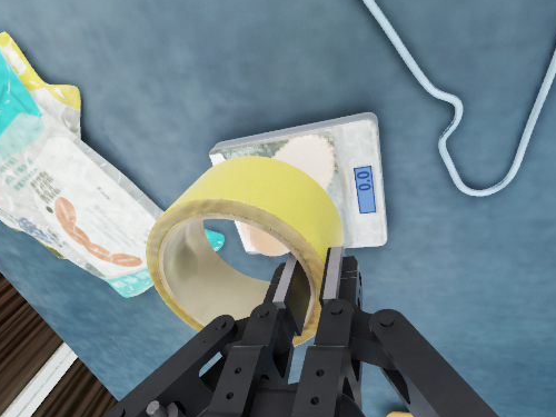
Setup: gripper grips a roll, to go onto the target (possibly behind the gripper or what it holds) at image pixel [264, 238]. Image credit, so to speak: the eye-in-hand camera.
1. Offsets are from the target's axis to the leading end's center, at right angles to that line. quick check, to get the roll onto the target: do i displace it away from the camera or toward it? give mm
away from the camera, 14 mm
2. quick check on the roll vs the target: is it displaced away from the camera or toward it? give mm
toward the camera, 14 mm
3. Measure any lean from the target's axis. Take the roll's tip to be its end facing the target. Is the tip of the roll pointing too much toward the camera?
No
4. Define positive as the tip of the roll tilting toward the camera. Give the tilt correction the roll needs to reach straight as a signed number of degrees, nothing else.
4
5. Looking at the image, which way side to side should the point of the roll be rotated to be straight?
Left
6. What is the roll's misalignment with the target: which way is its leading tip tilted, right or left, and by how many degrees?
Right, 2 degrees
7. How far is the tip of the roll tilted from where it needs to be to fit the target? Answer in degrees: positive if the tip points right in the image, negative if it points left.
+2°
